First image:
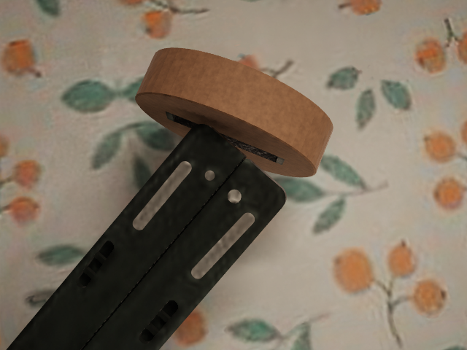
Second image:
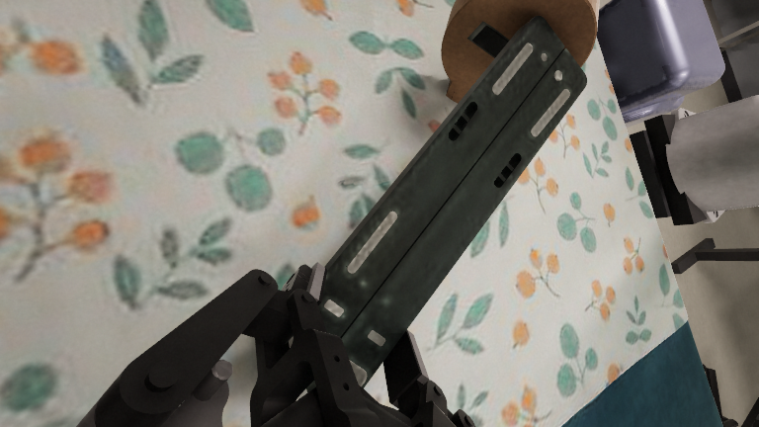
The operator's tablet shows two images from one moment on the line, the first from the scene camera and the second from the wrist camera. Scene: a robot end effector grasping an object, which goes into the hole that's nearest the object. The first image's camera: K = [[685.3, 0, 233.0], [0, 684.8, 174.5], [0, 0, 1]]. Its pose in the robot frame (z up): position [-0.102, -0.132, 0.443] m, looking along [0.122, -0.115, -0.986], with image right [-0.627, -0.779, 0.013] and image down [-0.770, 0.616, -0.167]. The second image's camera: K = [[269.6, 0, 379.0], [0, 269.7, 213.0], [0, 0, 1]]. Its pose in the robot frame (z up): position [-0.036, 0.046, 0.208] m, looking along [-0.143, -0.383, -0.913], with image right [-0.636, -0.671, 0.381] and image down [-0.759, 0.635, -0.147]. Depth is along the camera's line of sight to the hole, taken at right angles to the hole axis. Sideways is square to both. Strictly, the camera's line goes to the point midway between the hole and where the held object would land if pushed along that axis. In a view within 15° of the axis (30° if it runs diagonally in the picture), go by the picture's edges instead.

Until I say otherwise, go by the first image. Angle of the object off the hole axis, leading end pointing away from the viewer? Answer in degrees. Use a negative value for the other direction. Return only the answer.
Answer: -15
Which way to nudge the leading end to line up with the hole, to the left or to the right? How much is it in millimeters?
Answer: left, 14.8 mm
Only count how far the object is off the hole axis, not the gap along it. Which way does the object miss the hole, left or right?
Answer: right
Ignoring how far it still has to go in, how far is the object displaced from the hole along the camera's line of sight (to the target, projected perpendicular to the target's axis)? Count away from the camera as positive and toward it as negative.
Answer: -28.8 mm
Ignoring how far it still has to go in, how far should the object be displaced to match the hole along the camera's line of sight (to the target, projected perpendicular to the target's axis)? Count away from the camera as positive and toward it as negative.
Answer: +28.8 mm
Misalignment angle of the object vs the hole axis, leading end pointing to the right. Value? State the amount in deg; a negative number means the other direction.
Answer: 17
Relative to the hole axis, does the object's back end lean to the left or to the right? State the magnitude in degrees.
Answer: left, 17°
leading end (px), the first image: (246, 157)
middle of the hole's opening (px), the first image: (224, 138)
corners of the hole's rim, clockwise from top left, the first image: (171, 114), (277, 156), (275, 162), (173, 121)
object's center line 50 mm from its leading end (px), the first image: (184, 230)
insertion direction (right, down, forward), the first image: [0.38, -0.91, 0.16]
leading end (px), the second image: (556, 52)
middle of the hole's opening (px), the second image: (509, 55)
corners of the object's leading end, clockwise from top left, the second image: (525, 27), (541, 14), (588, 77), (569, 85)
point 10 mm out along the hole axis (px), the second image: (507, 64)
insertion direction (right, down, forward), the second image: [0.28, -0.92, 0.27]
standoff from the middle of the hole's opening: 10.5 mm
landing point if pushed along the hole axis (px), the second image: (558, 41)
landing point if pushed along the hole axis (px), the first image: (254, 138)
